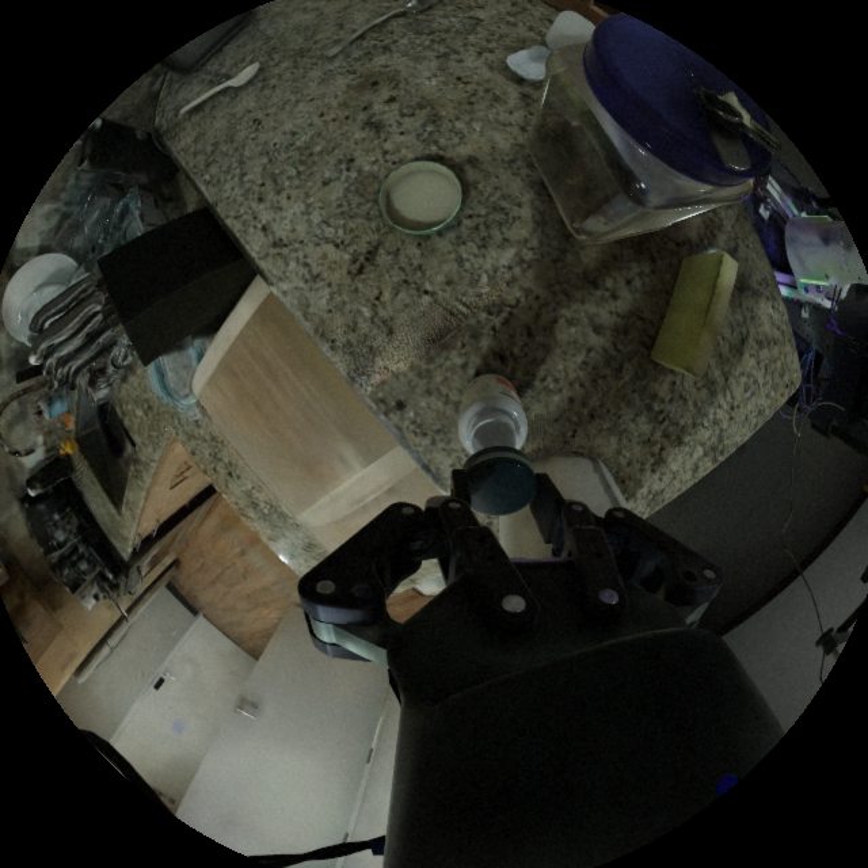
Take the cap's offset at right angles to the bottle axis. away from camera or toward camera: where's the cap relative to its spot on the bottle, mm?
away from camera, 3 mm
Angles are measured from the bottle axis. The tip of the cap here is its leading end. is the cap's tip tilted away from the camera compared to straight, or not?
no
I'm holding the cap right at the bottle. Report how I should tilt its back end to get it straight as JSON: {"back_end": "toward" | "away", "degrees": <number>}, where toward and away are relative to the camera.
{"back_end": "toward", "degrees": 14}
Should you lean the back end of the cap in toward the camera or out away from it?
toward
